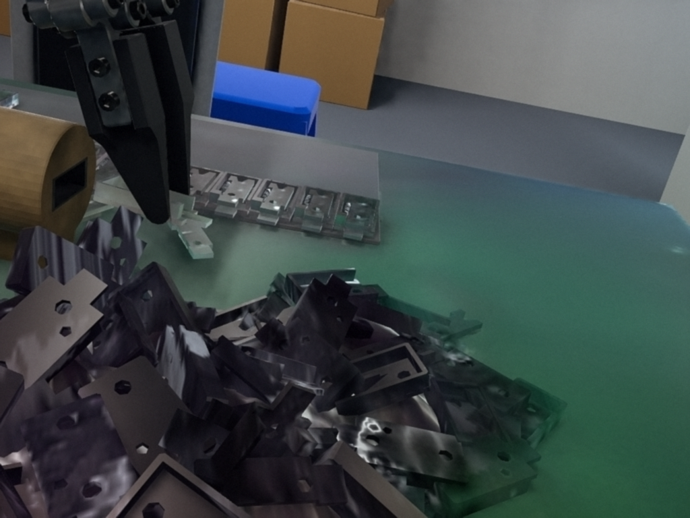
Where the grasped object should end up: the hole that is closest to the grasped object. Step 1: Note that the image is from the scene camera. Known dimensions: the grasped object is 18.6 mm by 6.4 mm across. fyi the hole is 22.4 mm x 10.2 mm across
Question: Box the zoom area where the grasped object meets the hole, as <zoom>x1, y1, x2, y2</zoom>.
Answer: <zoom>0, 70, 250, 320</zoom>
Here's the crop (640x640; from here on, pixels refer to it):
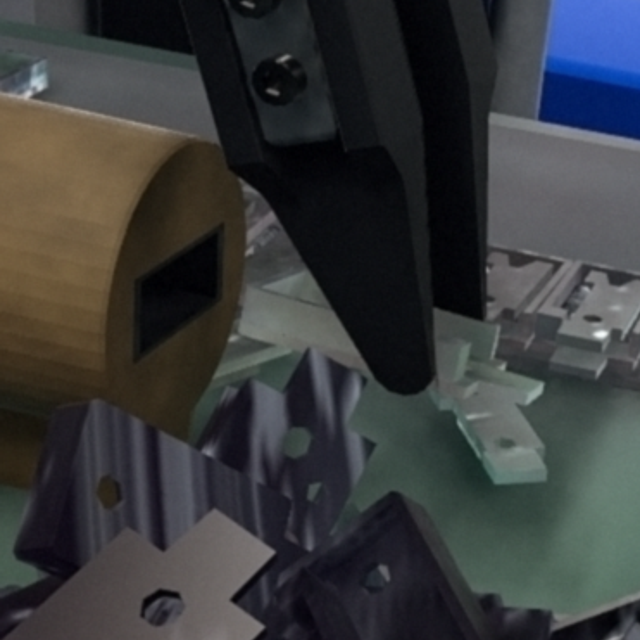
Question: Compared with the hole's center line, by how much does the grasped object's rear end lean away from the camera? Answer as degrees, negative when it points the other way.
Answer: +2
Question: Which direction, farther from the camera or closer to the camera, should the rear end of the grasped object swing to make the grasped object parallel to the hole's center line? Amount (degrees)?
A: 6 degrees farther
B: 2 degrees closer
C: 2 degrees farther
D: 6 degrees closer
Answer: B
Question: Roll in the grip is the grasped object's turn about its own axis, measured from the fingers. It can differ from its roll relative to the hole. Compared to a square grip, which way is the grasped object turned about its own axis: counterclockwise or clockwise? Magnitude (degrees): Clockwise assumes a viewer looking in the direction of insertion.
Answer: clockwise, 11 degrees
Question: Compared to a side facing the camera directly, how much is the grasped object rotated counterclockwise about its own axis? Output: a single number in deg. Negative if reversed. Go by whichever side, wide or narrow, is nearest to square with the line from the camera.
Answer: +15
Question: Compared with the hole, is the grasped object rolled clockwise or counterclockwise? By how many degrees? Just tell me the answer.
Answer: clockwise, 11 degrees
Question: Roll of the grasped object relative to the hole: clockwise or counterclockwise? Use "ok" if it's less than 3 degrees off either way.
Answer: clockwise
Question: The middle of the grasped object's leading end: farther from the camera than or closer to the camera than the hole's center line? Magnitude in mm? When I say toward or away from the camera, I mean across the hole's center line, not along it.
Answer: closer, 4 mm
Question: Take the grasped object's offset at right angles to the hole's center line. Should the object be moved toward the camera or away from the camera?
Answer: away from the camera
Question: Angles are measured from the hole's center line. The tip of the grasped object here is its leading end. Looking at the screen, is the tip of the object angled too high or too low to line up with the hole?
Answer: Too high
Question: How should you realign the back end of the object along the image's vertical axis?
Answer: Tilt it up
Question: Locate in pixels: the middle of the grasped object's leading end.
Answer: (268, 298)
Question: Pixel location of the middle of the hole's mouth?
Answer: (180, 290)
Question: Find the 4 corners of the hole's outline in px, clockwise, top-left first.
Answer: (140, 282), (218, 230), (216, 298), (139, 354)
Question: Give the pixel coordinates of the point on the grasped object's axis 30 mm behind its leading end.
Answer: (482, 360)
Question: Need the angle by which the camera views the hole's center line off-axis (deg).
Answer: 67 degrees
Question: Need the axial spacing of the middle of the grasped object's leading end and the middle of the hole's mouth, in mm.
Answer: 14 mm
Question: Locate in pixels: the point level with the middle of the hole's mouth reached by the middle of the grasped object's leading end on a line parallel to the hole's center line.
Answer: (170, 276)
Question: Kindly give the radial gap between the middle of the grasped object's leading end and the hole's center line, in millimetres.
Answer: 4 mm
